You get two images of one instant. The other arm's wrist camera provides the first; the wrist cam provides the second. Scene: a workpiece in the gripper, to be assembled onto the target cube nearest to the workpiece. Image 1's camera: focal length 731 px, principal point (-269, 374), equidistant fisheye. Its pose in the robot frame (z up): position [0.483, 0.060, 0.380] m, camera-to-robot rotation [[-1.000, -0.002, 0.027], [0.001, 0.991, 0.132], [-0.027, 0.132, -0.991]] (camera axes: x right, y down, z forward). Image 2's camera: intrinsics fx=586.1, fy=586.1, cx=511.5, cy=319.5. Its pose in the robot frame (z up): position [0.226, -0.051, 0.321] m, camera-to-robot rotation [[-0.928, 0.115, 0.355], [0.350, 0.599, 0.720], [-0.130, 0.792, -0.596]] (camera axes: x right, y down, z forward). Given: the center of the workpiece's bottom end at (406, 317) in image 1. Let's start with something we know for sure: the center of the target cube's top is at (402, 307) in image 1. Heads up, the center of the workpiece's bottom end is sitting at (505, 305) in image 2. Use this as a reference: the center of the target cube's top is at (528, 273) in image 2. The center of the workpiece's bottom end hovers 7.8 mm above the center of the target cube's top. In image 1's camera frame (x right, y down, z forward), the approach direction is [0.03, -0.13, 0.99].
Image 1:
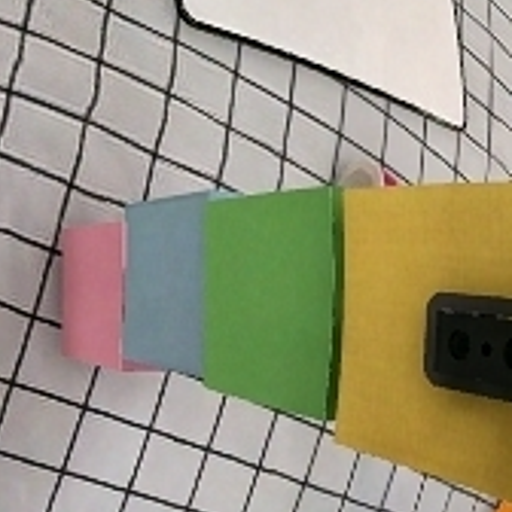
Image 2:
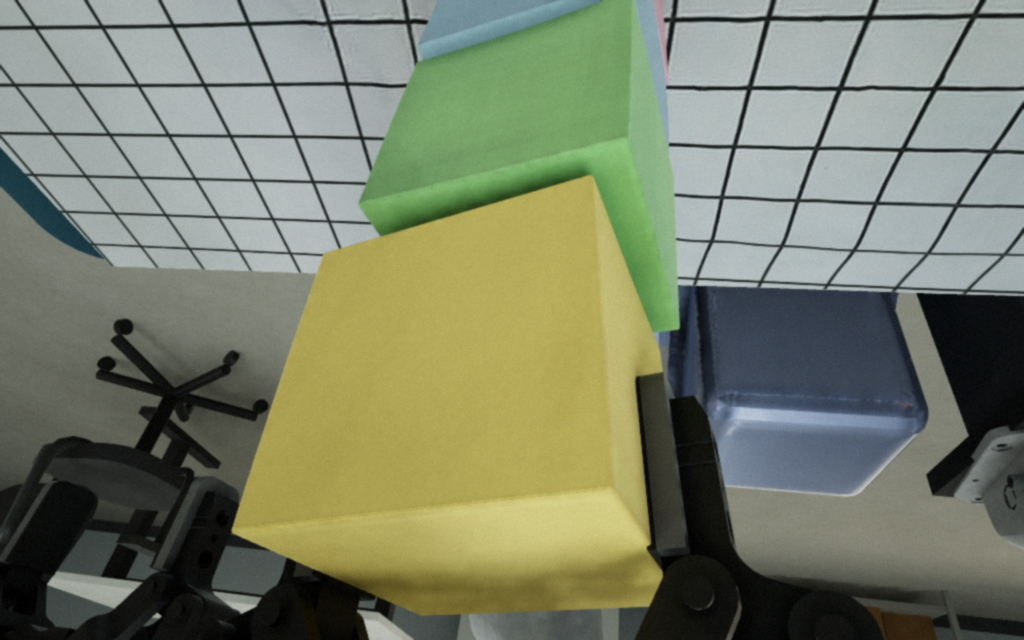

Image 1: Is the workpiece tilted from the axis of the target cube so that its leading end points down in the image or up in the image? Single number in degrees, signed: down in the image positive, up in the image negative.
-1
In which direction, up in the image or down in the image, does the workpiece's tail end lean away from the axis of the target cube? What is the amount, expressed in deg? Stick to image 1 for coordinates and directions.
Down, 1 degree
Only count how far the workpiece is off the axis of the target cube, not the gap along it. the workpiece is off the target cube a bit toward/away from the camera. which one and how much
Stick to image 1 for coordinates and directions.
toward, 7 mm
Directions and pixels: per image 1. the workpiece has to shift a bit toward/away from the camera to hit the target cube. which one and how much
away, 7 mm
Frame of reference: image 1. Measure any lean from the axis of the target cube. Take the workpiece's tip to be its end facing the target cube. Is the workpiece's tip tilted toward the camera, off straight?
Yes.
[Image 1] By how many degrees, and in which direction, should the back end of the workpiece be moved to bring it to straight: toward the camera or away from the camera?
5°, toward the camera
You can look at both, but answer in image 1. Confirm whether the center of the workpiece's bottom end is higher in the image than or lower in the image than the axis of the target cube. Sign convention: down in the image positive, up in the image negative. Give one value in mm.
3
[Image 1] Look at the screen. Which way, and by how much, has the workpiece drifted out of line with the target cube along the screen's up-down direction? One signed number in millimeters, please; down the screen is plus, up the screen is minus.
+3 mm
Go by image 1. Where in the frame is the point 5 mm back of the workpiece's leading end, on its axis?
(418, 319)
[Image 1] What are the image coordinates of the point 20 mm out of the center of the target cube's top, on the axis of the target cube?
(447, 311)
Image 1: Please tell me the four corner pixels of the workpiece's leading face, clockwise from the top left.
(341, 188), (458, 209), (448, 423), (331, 443)
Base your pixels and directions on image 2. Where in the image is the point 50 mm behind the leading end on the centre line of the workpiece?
(494, 475)
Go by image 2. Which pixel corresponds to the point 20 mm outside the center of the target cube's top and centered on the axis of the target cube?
(520, 331)
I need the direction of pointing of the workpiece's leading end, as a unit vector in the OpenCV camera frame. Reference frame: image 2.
[0.04, -0.79, 0.61]
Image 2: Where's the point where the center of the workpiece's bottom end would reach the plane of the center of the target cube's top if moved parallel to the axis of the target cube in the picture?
(509, 284)
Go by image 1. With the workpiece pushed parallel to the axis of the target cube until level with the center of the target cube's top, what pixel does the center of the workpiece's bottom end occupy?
(389, 315)
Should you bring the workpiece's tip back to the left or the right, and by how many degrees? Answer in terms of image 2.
The right, 5°
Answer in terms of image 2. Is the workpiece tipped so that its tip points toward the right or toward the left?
Its tip points toward the left.
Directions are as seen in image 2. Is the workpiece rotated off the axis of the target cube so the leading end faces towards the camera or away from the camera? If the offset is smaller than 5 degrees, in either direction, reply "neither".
neither
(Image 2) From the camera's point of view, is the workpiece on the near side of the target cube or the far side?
The far side.
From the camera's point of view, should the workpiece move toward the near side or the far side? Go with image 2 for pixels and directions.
Toward the near side.
